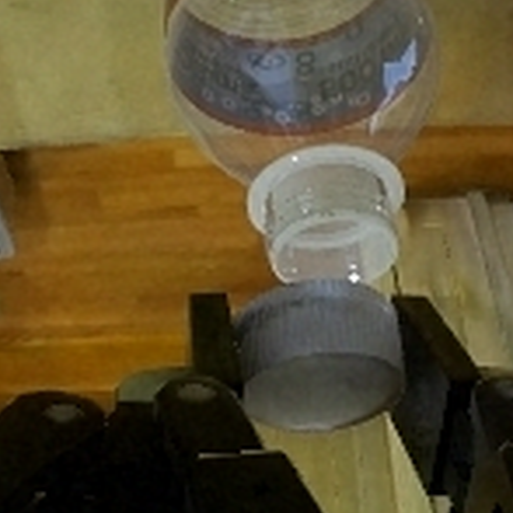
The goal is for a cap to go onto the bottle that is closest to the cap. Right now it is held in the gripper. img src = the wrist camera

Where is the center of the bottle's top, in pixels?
(335, 256)
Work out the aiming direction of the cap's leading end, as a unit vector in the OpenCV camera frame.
[0.02, -0.82, 0.56]
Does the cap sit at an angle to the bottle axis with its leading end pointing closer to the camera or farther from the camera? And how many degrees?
1 deg farther
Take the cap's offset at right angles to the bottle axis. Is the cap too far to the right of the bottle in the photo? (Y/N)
N
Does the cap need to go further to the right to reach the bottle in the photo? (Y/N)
Y
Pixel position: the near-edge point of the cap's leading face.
(306, 277)
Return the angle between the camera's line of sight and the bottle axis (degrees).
55
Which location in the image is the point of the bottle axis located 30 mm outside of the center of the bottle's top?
(353, 395)
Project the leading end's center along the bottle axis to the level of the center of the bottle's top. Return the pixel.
(305, 253)
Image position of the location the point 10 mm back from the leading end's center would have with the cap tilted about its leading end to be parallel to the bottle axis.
(318, 374)
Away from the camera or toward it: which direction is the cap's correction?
Away from the camera.
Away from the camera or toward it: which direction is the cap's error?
Toward the camera.
